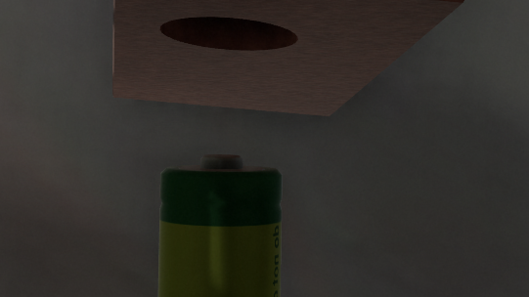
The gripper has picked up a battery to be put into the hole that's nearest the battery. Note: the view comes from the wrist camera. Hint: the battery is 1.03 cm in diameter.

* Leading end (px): [221, 155]
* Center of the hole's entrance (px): [228, 34]
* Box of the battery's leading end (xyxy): [161, 152, 282, 159]
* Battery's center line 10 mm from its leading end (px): [219, 274]
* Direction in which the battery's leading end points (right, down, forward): [0.02, -1.00, 0.06]
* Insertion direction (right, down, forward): [0.07, -0.97, 0.25]
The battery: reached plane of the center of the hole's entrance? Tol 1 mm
No
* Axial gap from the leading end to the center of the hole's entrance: 0.9 cm
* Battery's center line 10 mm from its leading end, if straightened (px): [212, 276]
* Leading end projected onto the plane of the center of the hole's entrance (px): [230, 47]
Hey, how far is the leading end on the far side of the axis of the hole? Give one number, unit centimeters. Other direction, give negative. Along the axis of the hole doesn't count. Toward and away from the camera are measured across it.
0.5
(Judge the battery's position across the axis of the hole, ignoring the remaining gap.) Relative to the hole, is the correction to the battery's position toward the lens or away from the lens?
Toward the lens
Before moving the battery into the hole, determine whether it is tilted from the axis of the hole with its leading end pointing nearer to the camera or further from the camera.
Nearer
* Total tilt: 11°
